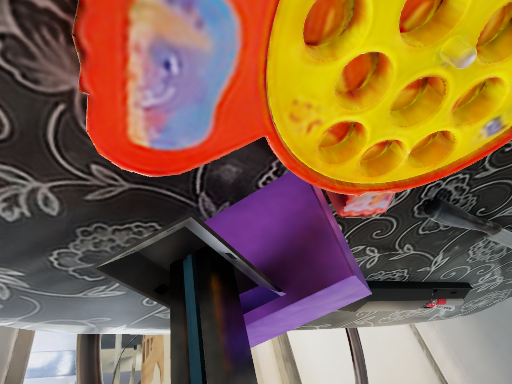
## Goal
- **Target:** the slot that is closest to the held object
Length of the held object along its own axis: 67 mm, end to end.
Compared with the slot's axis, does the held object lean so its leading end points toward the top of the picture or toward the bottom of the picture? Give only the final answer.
Down

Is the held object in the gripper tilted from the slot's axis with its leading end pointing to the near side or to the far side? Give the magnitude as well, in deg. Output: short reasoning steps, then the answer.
If it were straight, the held object would be seen about 37° from end-on
It's seen about 36° from end-on
Its tail end leans 37 - 36 = 1° to the near side, so its leading end points to the far side
Answer: 1° to the far side

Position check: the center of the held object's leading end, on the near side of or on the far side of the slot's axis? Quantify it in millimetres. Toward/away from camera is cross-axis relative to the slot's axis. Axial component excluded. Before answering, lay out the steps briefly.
Leading end at [241, 300], slot at [244, 303]
Gap along the axis ≈ 1.6 mm
Pushed straight in, it lands at [242, 301]
Its miss has a component of 2.6 px to the far side
Scale that way ≈ 1.76 px/mm
Offset = 2.6 / 1.76 = 1.5 mm
Answer: 1.5 mm to the far side

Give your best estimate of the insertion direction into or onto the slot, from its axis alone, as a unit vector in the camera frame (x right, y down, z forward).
[0.51, 0.50, 0.70]

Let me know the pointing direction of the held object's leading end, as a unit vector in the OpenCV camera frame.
[0.46, 0.56, 0.69]

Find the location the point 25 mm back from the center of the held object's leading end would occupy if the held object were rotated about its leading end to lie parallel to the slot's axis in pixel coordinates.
[207, 284]

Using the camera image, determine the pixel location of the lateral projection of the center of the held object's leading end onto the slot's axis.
[242, 302]
